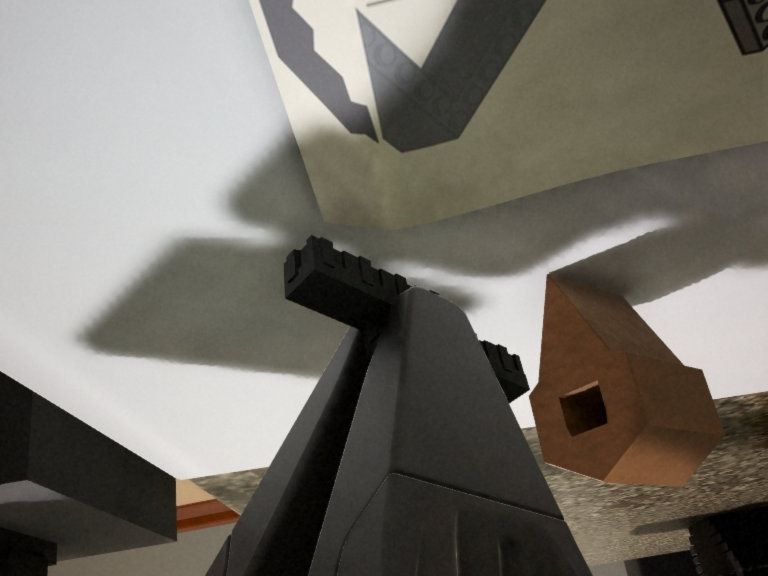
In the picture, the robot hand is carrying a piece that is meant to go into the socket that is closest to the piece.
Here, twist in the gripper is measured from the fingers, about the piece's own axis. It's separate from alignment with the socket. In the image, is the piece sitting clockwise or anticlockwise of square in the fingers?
anticlockwise

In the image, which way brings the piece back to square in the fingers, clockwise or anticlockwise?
clockwise

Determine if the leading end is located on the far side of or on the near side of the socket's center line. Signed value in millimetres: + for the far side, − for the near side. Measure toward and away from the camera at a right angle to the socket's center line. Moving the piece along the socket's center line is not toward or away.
-1

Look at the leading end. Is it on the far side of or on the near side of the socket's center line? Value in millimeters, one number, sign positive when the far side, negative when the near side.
-1

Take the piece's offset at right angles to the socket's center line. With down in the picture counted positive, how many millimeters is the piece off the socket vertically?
-2 mm

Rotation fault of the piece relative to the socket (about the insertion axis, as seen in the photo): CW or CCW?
CCW

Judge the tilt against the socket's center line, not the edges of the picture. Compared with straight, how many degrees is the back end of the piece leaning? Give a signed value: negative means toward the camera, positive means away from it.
+4°

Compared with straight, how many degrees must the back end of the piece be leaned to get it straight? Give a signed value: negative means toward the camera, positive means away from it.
-4°
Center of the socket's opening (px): [583, 409]
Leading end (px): [511, 384]
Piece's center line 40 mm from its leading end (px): [311, 297]
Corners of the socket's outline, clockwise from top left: [558, 397], [597, 380], [609, 422], [569, 437]
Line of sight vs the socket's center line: 36 deg
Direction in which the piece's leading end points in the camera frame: [0.77, 0.36, 0.53]
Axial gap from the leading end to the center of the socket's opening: 21 mm
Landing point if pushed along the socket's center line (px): [587, 396]
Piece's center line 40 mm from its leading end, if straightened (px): [308, 352]
